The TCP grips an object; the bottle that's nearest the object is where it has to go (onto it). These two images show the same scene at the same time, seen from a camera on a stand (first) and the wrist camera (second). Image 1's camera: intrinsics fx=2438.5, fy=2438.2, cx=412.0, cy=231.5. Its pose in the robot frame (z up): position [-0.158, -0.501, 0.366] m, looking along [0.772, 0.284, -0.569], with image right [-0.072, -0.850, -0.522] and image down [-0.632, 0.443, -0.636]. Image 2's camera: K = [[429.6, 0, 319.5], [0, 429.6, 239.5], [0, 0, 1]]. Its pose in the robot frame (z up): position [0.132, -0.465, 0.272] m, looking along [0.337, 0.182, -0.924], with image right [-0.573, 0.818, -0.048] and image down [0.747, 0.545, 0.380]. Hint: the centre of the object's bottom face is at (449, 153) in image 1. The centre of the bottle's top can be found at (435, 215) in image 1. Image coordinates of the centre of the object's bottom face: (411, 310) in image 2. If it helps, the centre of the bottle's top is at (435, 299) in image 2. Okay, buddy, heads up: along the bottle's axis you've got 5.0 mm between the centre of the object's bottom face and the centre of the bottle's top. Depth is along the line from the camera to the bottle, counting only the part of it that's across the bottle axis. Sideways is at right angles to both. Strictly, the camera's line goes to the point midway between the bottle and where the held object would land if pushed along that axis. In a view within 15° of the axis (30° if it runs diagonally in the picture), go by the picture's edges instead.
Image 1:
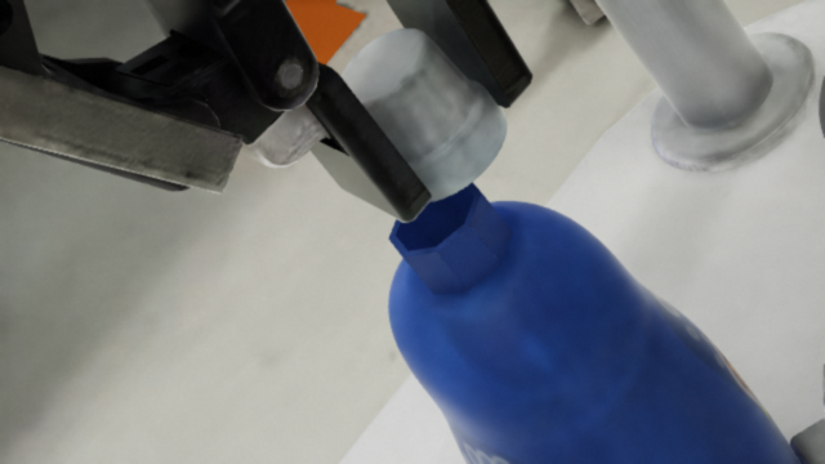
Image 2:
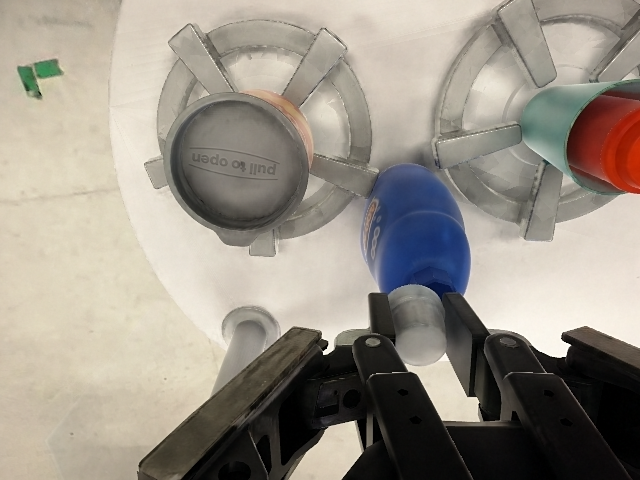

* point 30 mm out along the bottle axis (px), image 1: (345, 104)
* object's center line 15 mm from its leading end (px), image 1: (406, 97)
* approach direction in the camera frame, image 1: [0.52, 0.64, 0.57]
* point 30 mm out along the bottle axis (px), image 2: (452, 343)
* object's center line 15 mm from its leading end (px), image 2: (417, 332)
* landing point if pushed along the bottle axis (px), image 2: (409, 304)
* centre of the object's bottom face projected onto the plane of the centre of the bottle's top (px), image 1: (463, 171)
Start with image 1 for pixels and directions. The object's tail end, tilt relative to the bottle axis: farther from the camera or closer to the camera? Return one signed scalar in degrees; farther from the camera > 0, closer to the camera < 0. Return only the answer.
0
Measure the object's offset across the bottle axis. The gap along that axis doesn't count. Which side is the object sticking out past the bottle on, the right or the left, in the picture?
right
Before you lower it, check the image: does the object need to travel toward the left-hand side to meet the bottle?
Yes
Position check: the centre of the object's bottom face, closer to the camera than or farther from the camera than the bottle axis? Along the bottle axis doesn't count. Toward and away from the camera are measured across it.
farther
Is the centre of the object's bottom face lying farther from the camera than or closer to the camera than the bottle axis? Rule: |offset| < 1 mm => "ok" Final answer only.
farther
